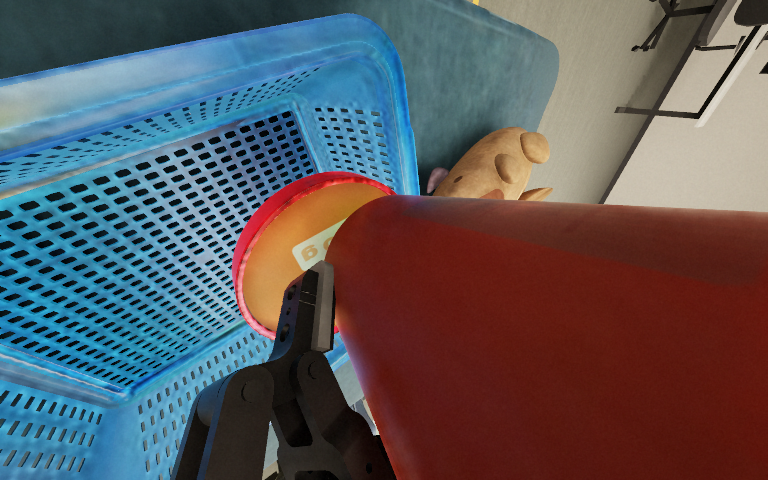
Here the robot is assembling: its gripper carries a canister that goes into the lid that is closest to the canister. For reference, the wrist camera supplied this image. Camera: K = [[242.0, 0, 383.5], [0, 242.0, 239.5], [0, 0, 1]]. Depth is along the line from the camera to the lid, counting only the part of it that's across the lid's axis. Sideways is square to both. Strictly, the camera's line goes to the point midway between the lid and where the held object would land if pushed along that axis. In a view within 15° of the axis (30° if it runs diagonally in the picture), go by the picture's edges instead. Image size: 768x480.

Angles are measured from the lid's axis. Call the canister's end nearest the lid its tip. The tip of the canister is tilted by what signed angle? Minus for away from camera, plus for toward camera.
-13°
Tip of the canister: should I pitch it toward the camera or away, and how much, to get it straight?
Toward, 13°
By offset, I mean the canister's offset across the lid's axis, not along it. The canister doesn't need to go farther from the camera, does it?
No, it doesn't.
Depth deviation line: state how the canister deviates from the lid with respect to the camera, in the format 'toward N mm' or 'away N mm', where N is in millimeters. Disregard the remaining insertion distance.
away 5.8 mm
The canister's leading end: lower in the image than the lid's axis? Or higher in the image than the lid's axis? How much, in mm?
22.1 mm higher
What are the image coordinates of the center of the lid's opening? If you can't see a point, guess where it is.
(342, 269)
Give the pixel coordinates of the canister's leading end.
(390, 264)
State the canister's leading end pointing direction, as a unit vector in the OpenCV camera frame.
[-0.51, -0.29, 0.81]
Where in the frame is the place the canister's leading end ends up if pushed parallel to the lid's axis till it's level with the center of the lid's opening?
(371, 248)
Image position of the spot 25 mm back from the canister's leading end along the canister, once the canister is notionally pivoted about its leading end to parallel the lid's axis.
(419, 288)
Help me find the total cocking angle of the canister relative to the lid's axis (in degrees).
14
